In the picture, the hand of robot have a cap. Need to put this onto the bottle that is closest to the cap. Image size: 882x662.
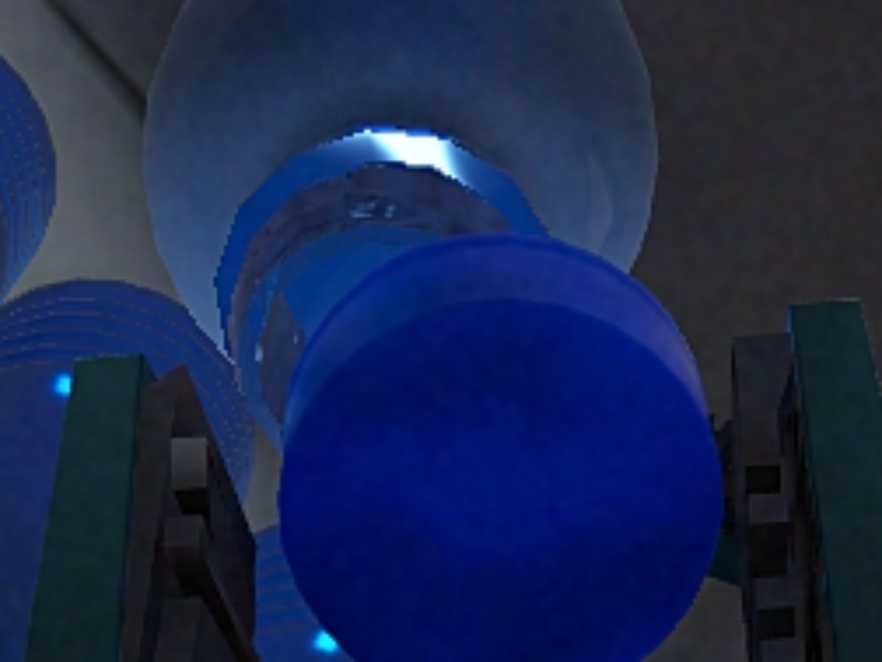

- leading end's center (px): (495, 432)
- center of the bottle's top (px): (383, 361)
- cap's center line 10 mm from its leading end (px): (500, 496)
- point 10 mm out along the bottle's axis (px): (378, 409)
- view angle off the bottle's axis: 22°
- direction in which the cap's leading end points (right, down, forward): [-0.04, -0.28, 0.96]
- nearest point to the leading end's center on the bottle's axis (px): (368, 514)
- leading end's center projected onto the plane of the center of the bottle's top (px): (489, 291)
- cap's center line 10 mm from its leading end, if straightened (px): (498, 495)

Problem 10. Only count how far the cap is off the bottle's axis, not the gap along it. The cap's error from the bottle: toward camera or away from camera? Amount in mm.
Toward camera, 6 mm.

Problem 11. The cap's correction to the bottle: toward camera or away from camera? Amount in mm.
Away from camera, 6 mm.

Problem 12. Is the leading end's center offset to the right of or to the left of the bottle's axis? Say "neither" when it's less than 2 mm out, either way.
right

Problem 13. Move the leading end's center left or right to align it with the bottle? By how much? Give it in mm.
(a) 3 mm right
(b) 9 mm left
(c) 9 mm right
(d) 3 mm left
b

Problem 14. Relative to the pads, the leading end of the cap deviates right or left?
left

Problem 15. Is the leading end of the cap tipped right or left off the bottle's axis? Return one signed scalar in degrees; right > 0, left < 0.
-1
